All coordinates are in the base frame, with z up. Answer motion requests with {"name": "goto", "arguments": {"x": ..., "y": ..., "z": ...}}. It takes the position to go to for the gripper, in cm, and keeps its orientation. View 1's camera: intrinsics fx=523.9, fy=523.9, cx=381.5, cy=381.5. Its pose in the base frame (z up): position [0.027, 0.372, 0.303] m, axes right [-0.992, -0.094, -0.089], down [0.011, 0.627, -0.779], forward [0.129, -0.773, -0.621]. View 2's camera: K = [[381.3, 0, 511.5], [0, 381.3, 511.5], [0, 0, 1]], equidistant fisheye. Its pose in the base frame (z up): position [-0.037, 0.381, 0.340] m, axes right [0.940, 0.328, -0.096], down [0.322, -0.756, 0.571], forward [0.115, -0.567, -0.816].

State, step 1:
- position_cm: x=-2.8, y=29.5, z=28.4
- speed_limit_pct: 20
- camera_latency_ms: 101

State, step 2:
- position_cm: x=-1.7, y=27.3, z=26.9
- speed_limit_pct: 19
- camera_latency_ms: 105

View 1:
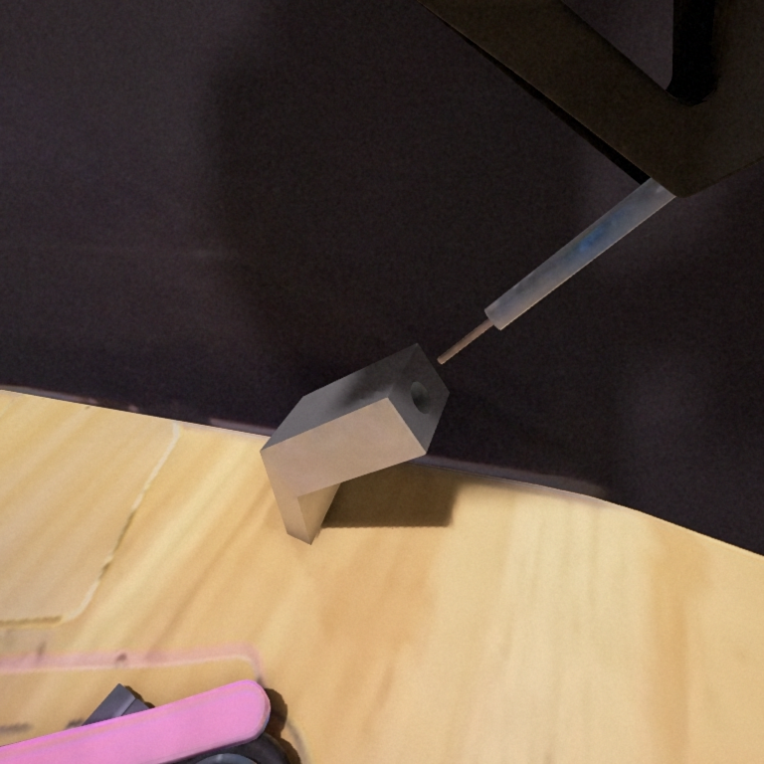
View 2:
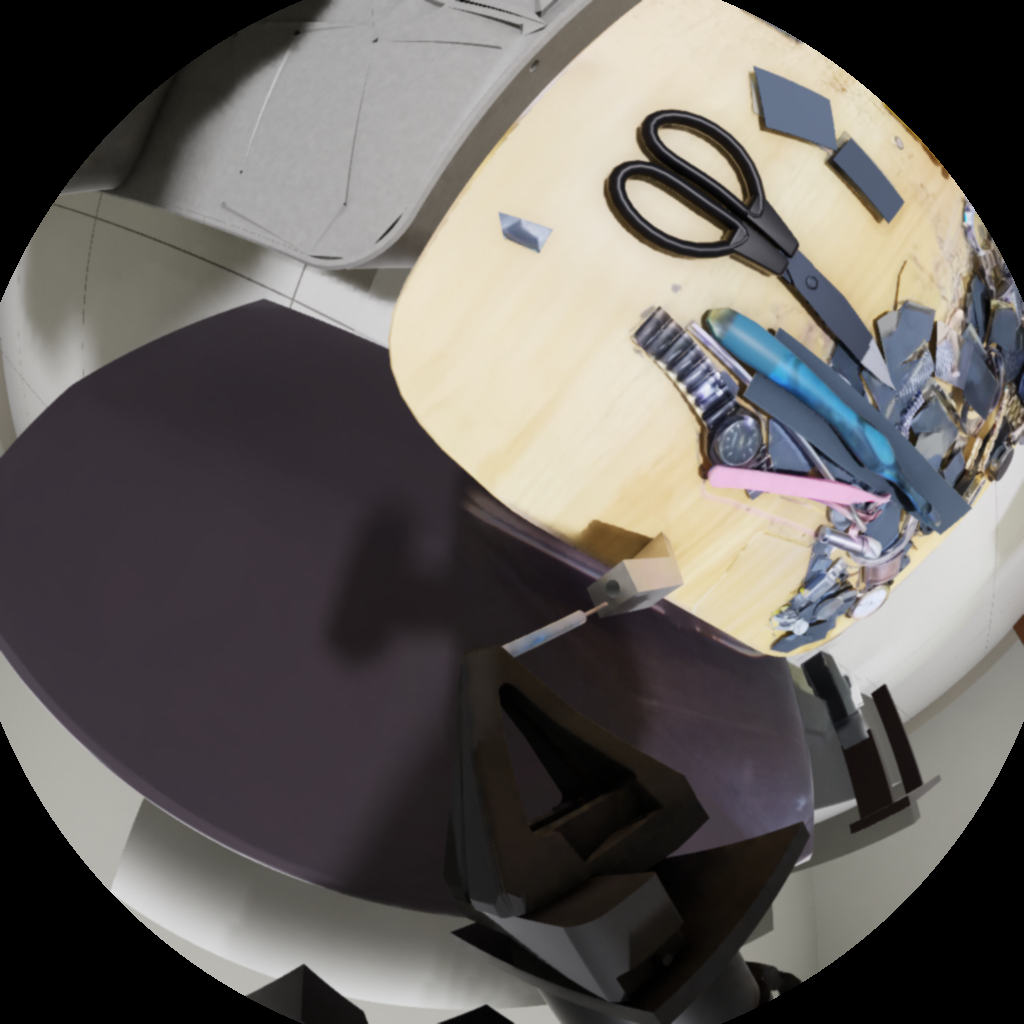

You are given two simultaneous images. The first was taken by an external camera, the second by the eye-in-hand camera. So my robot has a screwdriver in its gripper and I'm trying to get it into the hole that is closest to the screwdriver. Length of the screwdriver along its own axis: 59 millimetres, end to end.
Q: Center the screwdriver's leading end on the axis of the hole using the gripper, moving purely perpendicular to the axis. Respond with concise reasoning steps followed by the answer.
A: Now at x=-1.7, y=27.3, z=26.9
Move by x=-0.4, y=0.0, z=-0.6
x: -1.7 - 0.4 = -2.1
y: 27.3 + 0.0 = 27.3
z: 26.9 - 0.6 = 26.3
Final answer: {"name": "goto", "arguments": {"x": -2.1, "y": 27.3, "z": 26.3}}
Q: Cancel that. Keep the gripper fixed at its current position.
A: {"name": "goto", "arguments": {"x": -1.7, "y": 27.3, "z": 26.9}}
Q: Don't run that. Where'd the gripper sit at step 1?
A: x=-2.8, y=29.5, z=28.4
